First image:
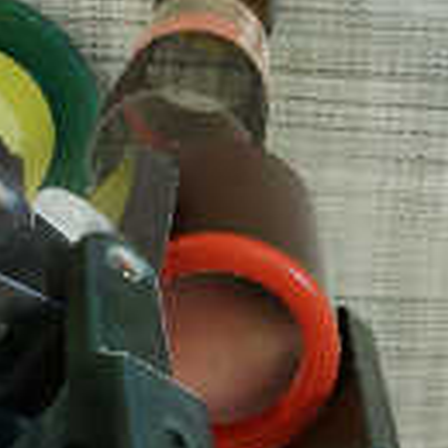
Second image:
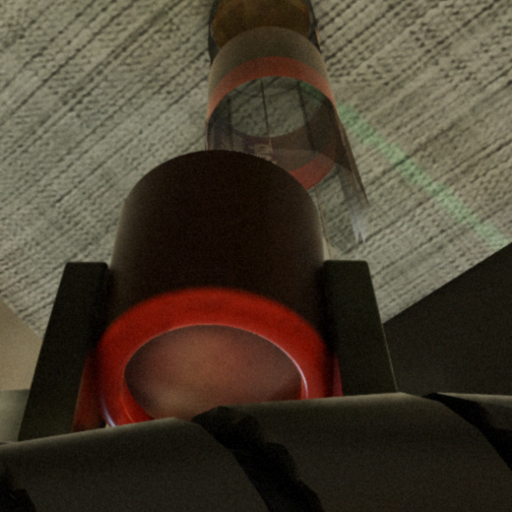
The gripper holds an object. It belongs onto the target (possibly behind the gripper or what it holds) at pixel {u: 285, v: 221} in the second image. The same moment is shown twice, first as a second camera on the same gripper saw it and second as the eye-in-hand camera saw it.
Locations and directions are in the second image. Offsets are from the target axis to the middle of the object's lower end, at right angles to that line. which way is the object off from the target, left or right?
left

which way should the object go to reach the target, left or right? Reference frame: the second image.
right

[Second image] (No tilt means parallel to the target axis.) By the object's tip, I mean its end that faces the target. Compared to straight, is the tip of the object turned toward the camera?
Yes

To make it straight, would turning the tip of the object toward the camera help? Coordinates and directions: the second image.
No

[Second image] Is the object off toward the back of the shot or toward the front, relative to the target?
Toward the front

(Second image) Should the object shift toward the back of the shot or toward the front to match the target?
Toward the back
